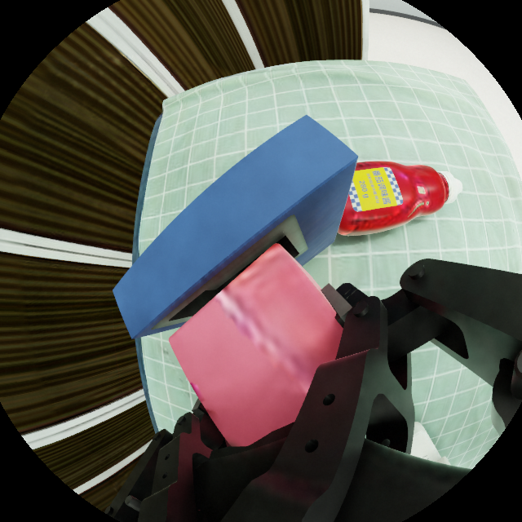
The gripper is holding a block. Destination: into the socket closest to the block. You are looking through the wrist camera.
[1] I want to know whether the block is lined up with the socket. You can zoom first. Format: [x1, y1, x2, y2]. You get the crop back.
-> [80, 210, 340, 470]
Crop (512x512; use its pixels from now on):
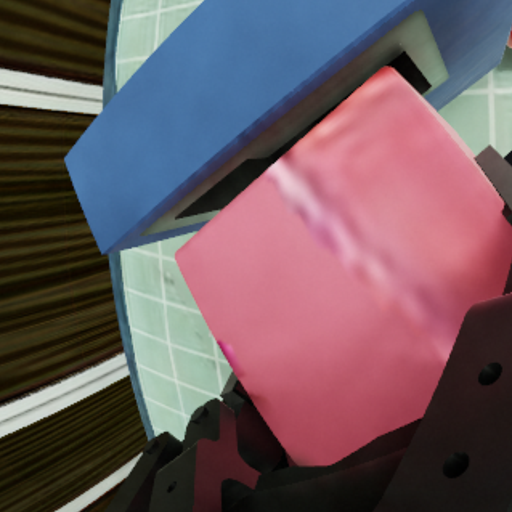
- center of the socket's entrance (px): (324, 143)
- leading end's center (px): (331, 181)
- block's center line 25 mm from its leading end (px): (380, 252)
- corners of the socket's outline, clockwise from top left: (171, 220), (397, 40), (432, 86), (289, 193)
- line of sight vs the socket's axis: 78.1°
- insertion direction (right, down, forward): [-0.56, -0.79, 0.25]
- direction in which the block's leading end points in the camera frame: [-0.55, -0.72, 0.42]
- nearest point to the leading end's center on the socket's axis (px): (345, 174)
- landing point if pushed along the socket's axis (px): (310, 148)
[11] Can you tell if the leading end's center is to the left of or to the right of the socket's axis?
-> left
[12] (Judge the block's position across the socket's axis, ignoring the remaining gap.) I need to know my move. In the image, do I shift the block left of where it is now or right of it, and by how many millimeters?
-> Right of it, 4.5 mm
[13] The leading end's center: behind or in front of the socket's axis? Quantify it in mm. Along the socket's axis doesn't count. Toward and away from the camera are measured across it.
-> Hard to tell from this view: somewhere between 12.0 mm in front and 1.0 mm in front. A closer look or another angle would help.
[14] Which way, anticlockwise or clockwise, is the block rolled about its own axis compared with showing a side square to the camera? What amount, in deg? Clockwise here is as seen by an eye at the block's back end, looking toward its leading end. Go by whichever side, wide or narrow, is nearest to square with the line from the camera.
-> 20.0° anticlockwise
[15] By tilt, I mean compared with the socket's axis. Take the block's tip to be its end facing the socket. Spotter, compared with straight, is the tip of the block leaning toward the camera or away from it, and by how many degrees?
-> Away from the camera, 11.0°
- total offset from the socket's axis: 5.9 mm
